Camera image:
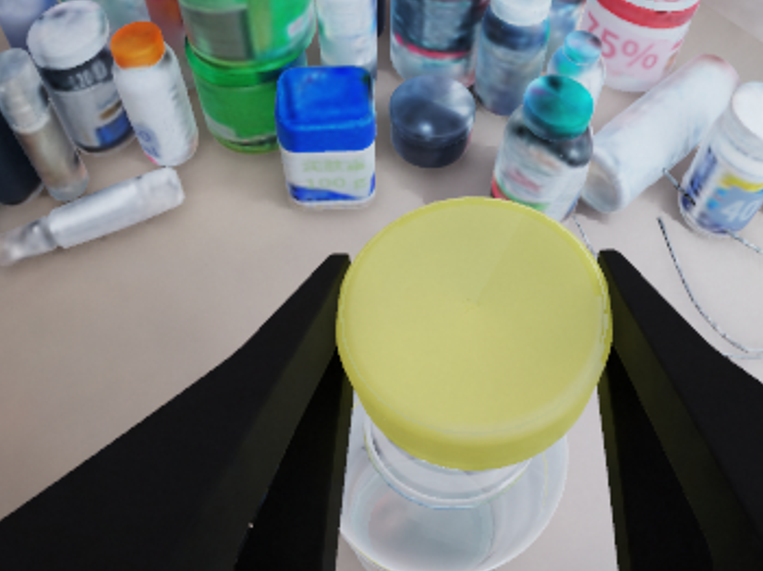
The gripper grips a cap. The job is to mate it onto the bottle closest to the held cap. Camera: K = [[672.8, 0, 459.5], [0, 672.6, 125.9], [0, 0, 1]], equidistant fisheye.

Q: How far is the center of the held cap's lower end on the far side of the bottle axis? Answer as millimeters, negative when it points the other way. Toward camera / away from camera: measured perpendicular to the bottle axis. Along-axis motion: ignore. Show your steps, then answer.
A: Leading end at (474, 352), bottle at (460, 390)
Gap along the axis ≈ 27.9 mm
Pushed straight on, it lands at (461, 402)
Its miss has a component of 11.3 px towards the camera
Scale that way ≈ 4.5 px/mm
Offset = 11.3 / 4.5 = 2.5 mm
=> -2.5
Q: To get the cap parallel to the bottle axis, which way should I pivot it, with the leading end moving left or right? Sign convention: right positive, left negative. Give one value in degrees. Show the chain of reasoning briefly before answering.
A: Leading end at (474, 352)
10 mm back along its center line: (474, 328)
If it were straight, that would be at (480, 328)
The difference has a component of 6.5 px left
At about 6.44 px/mm, that's 6.5 / 6.44 = 1.0 mm
Its upper end leans asin(1.0 / 10) = 6° that way, so its leading end points right
=> -6
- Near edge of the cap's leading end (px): (445, 468)
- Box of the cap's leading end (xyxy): [351, 248, 597, 471]
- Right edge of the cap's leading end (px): (596, 374)
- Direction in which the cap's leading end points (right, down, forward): [0.03, 0.66, 0.75]
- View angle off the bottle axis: 19°
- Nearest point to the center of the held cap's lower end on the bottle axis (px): (473, 338)
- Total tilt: 6°
